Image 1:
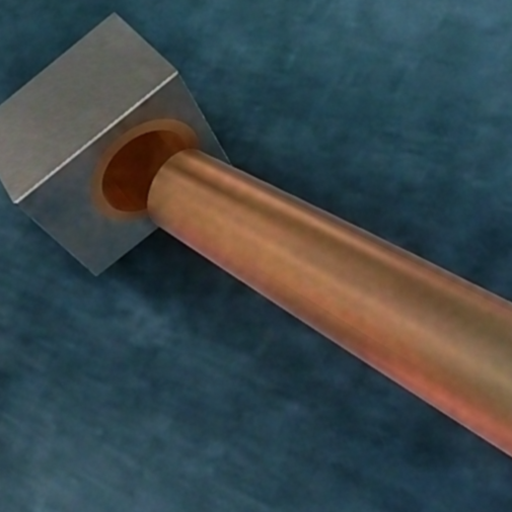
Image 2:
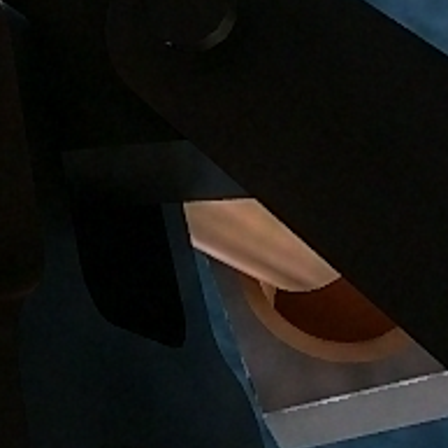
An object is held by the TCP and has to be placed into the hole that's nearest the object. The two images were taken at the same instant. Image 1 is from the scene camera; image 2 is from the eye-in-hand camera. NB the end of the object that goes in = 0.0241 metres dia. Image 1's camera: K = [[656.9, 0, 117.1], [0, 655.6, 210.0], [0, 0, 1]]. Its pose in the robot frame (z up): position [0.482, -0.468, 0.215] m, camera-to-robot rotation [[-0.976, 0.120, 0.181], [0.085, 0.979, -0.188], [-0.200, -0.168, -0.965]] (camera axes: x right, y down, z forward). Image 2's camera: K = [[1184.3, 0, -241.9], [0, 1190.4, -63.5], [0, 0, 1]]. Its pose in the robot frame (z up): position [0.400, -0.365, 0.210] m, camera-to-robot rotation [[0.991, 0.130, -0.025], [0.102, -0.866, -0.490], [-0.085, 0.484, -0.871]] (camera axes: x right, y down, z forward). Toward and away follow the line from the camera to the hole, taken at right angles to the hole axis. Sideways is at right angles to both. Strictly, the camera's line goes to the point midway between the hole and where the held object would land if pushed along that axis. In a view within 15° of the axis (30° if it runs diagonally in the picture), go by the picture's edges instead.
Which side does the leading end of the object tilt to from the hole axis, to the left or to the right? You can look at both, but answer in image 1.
left
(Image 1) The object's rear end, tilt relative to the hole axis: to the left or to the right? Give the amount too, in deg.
right, 16°
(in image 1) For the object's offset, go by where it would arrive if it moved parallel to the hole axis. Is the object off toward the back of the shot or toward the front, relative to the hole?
Toward the back
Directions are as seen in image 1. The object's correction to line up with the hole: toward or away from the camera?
Toward
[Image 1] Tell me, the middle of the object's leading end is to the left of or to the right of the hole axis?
right
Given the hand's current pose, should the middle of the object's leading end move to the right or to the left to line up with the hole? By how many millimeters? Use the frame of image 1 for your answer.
left, 4 mm
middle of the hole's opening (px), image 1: (146, 172)
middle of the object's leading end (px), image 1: (177, 187)
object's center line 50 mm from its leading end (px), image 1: (333, 276)
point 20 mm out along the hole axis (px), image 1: (184, 217)
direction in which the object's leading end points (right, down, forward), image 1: [-0.64, -0.42, 0.64]
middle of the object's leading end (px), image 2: (295, 226)
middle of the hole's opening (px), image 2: (336, 266)
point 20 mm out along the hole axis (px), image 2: (327, 230)
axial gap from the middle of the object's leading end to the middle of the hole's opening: 5 mm
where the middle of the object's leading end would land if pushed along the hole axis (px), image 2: (298, 235)
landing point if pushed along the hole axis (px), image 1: (168, 177)
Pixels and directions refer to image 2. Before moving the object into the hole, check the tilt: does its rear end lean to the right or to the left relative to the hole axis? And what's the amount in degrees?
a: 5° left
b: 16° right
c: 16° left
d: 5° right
c
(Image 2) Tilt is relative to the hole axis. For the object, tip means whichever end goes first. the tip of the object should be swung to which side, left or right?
left
